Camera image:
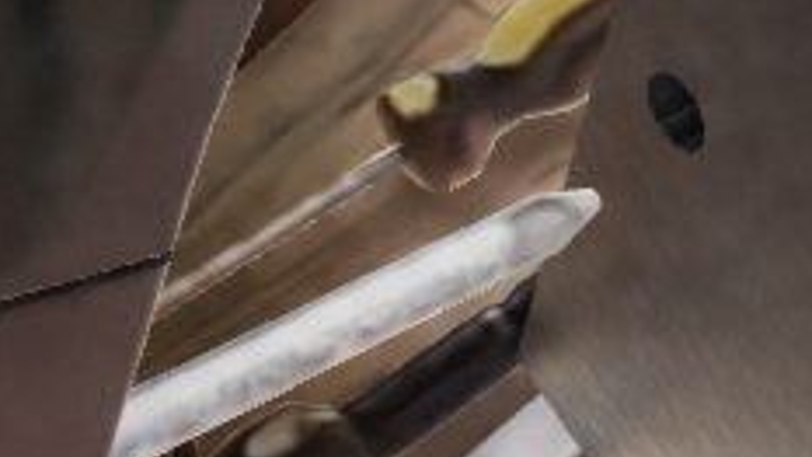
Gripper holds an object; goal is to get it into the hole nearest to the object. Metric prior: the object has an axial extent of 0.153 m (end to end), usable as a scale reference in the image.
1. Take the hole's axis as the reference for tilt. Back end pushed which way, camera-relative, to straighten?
Away from the camera.
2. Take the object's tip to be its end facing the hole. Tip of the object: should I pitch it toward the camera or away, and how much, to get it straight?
Toward, 3°
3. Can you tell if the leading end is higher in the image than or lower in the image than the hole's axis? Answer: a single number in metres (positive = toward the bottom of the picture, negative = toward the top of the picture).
0.0028
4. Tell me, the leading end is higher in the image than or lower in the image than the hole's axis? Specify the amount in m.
Lower, 0.0028 m
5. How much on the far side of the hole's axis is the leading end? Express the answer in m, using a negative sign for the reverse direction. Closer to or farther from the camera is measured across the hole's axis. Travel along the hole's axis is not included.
0.0036
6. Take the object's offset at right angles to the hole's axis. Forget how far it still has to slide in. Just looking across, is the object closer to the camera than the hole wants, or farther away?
farther away
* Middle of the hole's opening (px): (675, 112)
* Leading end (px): (594, 199)
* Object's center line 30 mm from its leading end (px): (213, 380)
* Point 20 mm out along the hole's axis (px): (439, 239)
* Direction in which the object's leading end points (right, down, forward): [0.84, -0.41, 0.35]
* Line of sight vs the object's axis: 63 deg
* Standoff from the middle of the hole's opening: 0.0072 m
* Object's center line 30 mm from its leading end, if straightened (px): (224, 405)
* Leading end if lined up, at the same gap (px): (594, 155)
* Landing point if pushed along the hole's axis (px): (671, 156)
